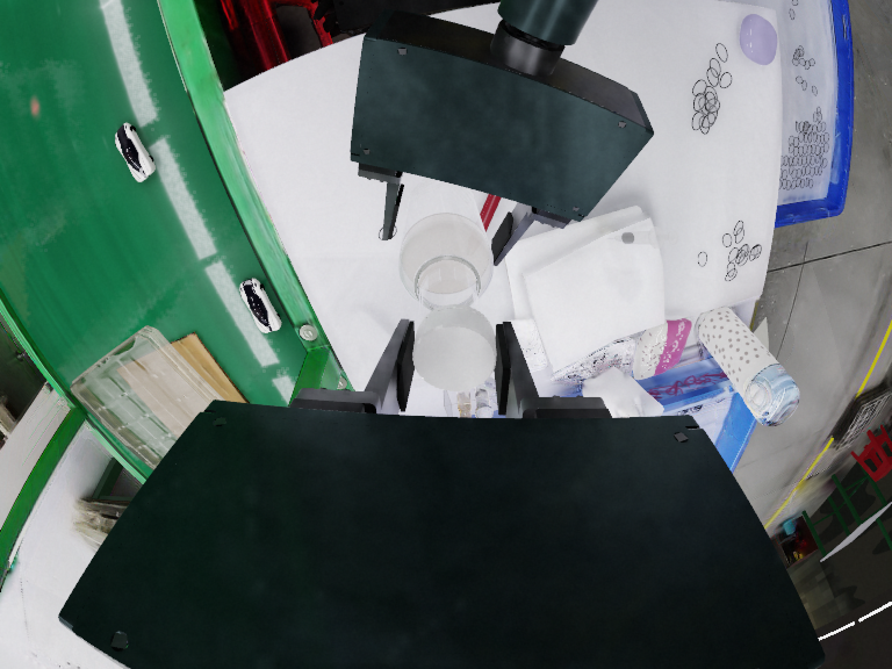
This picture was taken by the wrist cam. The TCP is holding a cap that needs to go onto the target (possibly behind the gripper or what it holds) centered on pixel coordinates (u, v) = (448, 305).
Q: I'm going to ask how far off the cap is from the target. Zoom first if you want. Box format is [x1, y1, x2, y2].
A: [370, 220, 540, 390]
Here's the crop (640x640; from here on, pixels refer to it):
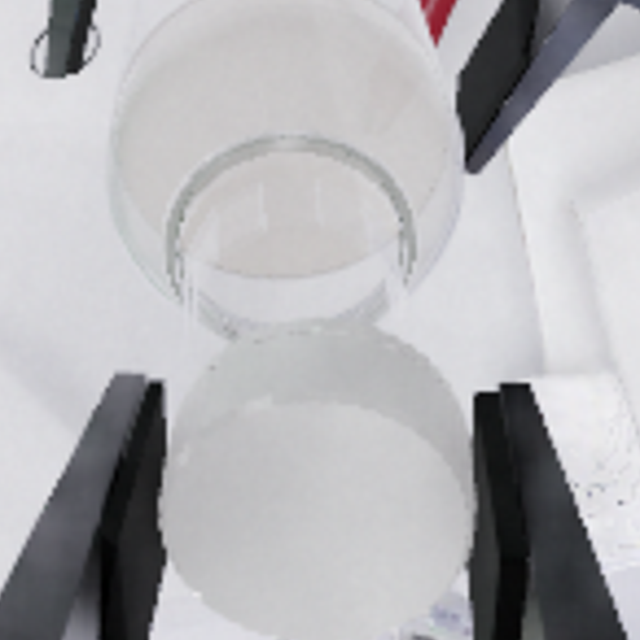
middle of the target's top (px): [295, 320]
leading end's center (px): [321, 446]
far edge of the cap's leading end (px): [329, 562]
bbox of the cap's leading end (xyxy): [173, 316, 469, 562]
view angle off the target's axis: 32°
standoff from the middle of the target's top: 30.9 mm
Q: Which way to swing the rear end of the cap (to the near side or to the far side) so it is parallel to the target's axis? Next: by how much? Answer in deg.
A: far side, 4°
